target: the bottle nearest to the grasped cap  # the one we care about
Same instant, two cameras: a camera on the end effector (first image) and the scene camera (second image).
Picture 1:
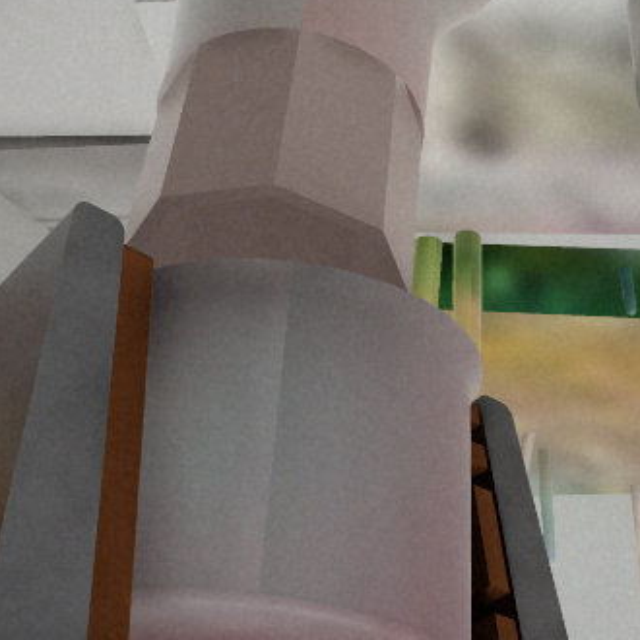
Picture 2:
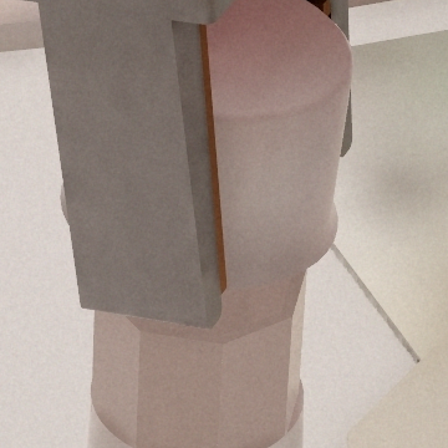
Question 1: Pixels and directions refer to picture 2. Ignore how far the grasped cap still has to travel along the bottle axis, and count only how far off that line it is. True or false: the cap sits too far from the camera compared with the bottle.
True
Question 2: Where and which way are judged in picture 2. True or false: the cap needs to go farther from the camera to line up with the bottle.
False
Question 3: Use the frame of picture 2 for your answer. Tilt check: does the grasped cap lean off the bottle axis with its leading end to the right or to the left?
Left
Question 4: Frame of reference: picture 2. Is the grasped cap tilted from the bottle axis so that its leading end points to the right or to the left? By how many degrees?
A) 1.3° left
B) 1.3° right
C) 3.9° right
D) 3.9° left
D
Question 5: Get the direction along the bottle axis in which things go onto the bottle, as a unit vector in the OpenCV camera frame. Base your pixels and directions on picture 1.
[0.13, -0.75, 0.65]
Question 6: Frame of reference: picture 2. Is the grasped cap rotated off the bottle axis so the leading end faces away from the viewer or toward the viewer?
Toward
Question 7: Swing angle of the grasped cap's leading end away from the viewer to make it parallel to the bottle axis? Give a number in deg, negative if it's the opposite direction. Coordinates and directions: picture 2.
+3.3
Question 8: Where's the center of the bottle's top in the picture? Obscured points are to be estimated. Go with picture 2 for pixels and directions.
(202, 276)
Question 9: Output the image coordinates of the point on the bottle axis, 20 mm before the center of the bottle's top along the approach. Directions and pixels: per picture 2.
(209, 134)
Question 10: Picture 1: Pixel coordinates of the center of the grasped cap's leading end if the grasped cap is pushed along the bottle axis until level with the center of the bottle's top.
(290, 281)
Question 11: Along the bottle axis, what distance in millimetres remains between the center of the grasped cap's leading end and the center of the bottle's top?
8.2 mm
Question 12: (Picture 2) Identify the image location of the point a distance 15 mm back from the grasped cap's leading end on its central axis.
(213, 96)
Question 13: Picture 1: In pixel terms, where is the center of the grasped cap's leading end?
(277, 366)
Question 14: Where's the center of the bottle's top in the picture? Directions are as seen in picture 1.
(263, 279)
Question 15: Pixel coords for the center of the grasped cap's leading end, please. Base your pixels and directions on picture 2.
(199, 207)
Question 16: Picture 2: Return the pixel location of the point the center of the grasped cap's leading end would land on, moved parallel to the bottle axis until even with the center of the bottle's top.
(196, 264)
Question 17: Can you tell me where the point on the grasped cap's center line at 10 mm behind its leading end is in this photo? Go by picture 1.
(264, 490)
